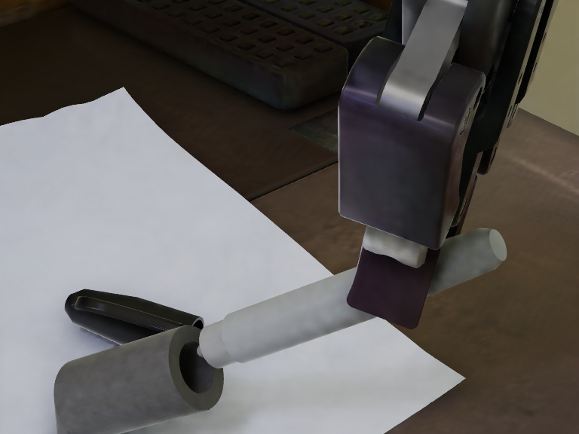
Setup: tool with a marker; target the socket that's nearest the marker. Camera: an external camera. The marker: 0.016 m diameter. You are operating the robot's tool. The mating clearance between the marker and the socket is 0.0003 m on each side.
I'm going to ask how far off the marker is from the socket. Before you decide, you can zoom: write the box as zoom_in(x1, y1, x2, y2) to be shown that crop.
zoom_in(130, 184, 380, 434)
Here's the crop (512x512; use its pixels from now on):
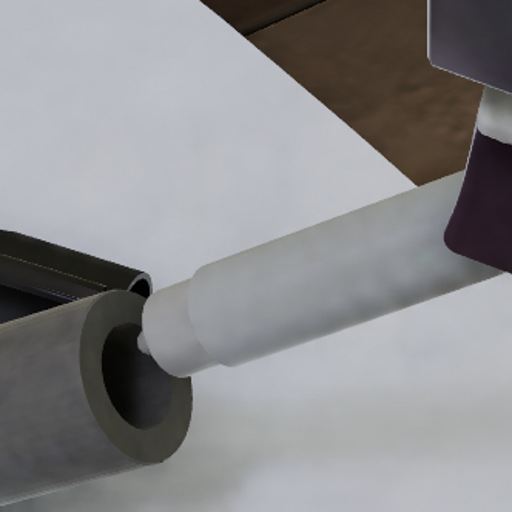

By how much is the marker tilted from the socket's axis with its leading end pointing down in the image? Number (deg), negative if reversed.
2

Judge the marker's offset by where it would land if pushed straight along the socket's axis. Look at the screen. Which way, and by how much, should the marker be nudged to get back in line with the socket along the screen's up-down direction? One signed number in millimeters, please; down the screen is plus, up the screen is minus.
+4.4 mm

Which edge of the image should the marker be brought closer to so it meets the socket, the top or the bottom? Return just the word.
bottom

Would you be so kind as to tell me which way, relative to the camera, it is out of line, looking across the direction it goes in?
Away from the camera
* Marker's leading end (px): [140, 344]
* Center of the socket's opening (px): [137, 375]
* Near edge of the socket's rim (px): [104, 385]
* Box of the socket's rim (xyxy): [101, 322, 171, 430]
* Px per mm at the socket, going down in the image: 6.6
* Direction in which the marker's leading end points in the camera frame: [-0.78, 0.32, 0.53]
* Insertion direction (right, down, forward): [-0.80, 0.28, 0.53]
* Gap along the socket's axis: 1.5 mm
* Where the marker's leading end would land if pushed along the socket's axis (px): [132, 347]
